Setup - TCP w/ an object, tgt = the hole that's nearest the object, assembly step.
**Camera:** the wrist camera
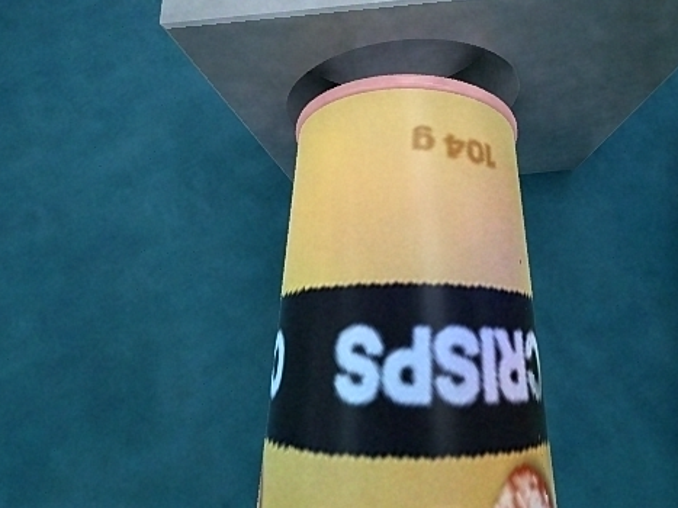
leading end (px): [406, 136]
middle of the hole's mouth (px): [403, 108]
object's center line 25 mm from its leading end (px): [406, 222]
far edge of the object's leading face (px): [410, 177]
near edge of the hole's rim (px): [396, 40]
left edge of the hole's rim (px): [291, 121]
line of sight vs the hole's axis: 62.7°
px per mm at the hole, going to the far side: 1.6
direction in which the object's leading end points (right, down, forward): [0.01, -0.91, 0.42]
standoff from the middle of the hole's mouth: 7.2 mm
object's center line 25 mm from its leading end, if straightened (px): [415, 224]
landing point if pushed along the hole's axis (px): [403, 113]
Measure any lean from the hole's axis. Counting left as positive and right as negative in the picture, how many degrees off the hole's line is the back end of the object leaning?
5.5°
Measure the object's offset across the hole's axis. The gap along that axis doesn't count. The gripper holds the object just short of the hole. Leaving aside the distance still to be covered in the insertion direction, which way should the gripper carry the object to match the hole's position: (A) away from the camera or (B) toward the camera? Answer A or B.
B
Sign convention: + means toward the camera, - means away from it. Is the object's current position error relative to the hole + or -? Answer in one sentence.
The error is -.
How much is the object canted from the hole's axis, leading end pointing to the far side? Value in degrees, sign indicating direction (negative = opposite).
4.2
